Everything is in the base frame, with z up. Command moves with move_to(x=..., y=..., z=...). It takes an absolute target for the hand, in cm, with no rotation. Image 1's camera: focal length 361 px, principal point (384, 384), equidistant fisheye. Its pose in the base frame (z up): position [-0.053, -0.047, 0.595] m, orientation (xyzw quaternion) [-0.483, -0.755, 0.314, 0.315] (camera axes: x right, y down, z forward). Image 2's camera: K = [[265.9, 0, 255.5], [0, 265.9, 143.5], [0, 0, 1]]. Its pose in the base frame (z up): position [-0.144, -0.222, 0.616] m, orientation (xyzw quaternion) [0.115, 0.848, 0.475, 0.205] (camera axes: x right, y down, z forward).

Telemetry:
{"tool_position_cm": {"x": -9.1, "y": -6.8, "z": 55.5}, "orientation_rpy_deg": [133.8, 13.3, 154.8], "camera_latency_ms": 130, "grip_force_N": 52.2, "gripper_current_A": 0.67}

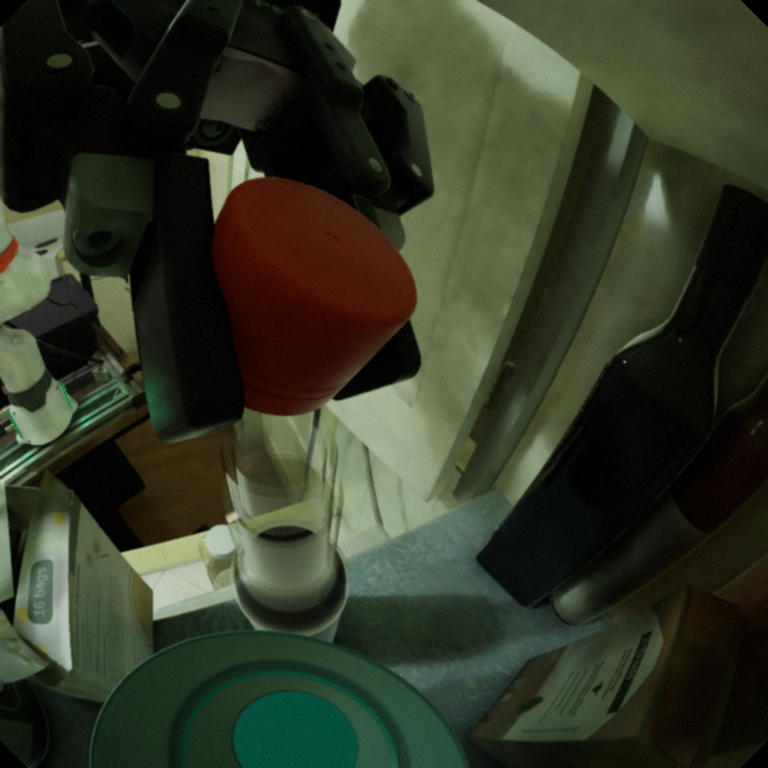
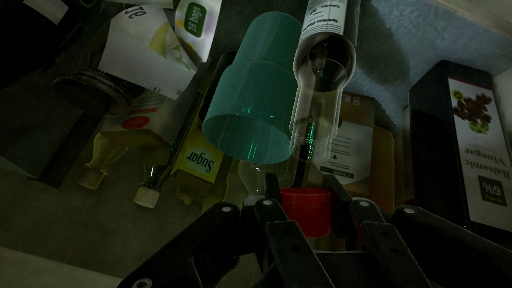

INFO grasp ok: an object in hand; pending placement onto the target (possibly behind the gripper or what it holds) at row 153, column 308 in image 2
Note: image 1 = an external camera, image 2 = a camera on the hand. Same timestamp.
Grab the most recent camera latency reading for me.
130 ms
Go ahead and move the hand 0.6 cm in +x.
move_to(x=-8.5, y=-6.8, z=55.5)
